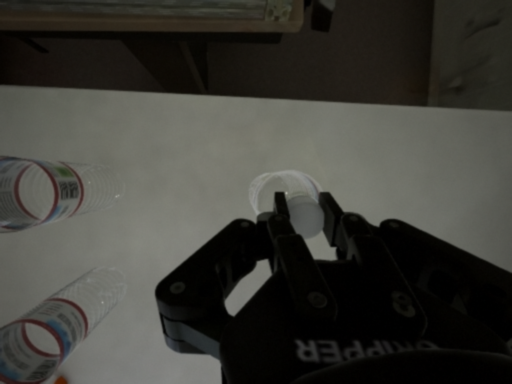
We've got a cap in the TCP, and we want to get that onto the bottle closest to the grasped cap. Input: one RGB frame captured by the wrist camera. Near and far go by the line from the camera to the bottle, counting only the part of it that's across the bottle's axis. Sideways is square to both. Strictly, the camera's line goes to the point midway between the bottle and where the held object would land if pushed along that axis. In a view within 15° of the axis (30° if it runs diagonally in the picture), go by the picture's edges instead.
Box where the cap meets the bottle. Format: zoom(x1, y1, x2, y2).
zoom(250, 170, 350, 270)
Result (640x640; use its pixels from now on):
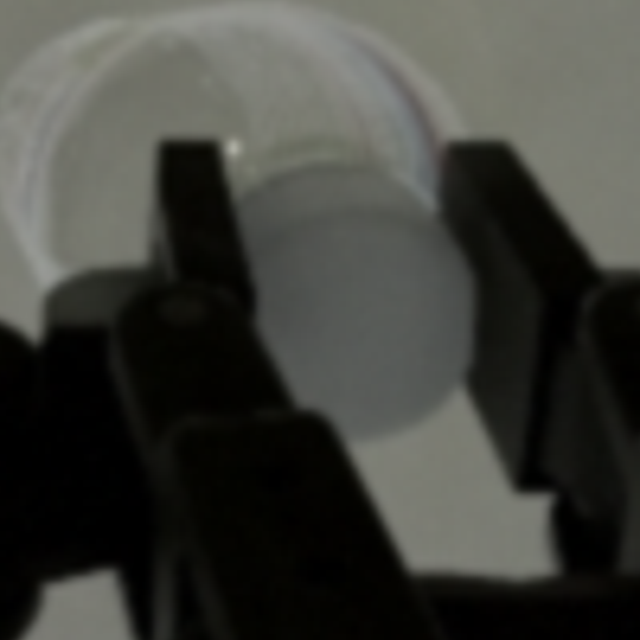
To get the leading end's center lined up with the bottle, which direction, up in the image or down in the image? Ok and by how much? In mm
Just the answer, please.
Up, 2.0 mm
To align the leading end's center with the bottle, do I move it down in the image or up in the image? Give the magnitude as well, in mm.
Up, 2.0 mm
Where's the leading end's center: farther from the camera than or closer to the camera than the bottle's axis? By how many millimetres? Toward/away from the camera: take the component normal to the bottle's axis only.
Closer, 2.0 mm
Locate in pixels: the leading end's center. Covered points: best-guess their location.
[325, 278]
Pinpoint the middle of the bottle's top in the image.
[320, 256]
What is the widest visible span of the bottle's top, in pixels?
245 px
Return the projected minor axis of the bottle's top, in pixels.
237 px
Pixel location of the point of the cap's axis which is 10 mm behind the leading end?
[342, 314]
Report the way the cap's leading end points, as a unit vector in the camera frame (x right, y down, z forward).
[0.01, -0.29, 0.96]
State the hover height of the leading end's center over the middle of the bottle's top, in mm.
11.9 mm
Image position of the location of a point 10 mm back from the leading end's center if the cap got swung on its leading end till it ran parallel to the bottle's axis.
[352, 293]
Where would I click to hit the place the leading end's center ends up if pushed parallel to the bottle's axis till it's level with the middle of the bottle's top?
[298, 263]
